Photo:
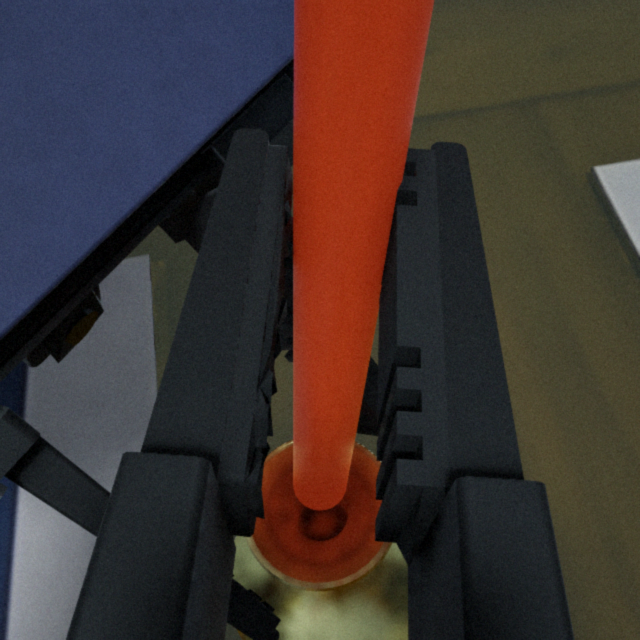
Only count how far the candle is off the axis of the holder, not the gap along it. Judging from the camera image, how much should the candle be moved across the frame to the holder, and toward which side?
1 mm toward the left
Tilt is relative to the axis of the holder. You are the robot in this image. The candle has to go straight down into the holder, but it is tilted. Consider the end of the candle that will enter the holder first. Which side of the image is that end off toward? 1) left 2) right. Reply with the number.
1
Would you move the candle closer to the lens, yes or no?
Yes
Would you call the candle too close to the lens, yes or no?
No
